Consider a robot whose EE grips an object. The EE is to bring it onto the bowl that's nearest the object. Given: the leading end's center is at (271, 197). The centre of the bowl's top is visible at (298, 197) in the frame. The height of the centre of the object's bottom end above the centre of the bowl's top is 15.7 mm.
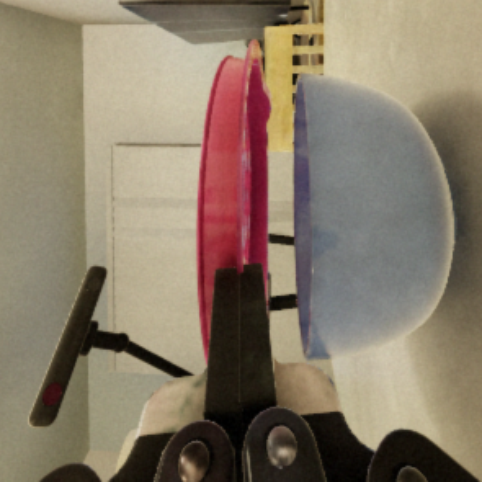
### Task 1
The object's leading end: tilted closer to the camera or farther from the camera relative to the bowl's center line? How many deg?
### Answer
closer, 1°

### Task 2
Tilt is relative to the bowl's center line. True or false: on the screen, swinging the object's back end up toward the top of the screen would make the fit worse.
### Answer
False

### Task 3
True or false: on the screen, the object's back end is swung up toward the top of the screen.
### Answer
False
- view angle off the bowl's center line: 87°
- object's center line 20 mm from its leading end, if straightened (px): (236, 196)
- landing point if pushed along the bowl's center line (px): (299, 197)
